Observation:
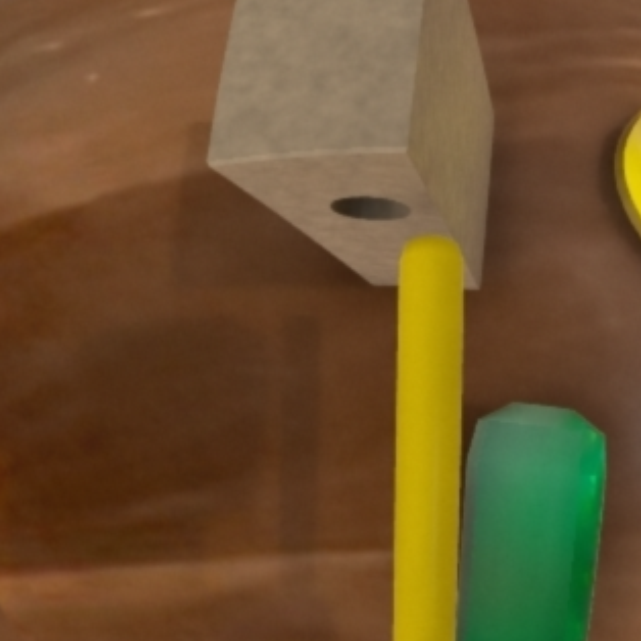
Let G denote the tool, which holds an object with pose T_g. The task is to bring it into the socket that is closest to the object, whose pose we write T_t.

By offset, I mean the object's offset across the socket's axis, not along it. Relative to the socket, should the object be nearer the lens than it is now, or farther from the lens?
Farther
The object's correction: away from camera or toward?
Away from the camera.
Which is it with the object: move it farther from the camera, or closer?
Move it farther from the camera, 6.8 mm.
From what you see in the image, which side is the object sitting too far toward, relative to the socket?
The right
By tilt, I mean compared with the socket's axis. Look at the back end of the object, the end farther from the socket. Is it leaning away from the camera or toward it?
Toward it
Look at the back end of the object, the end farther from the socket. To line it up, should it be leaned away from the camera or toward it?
Away
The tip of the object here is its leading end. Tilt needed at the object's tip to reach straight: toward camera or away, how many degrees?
Toward, 4°
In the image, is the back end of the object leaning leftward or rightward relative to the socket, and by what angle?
Rightward, 3°
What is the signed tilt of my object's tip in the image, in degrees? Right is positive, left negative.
-3°
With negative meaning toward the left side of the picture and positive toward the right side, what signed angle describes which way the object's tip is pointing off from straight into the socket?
-3°
